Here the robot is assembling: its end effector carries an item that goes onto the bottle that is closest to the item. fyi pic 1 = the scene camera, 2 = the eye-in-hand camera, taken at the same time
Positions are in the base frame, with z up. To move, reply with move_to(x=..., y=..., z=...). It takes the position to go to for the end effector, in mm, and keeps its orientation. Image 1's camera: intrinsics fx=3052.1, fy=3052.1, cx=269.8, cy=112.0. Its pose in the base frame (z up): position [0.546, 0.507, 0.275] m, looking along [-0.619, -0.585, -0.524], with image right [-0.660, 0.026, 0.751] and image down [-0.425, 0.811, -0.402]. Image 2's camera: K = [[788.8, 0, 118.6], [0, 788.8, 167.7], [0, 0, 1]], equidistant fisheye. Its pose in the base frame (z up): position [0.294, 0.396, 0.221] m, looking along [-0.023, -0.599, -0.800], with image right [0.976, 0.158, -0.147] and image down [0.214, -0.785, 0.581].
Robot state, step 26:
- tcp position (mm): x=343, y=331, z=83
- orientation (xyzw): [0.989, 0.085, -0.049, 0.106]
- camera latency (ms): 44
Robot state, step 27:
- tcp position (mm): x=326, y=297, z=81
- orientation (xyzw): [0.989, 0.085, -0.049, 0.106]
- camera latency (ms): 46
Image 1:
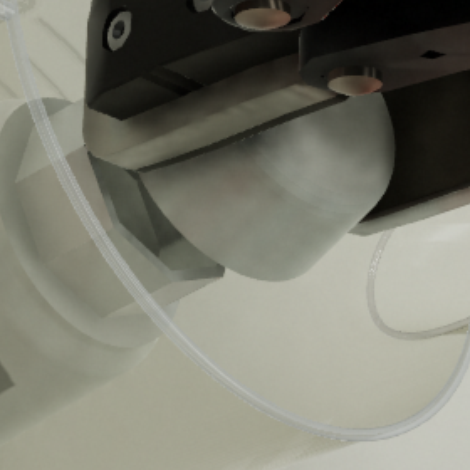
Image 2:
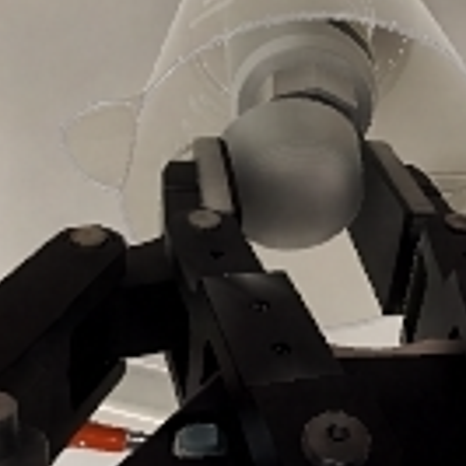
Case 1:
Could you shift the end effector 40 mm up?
move_to(x=326, y=297, z=121)

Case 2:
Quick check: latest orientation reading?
[0.989, 0.085, -0.049, 0.106]
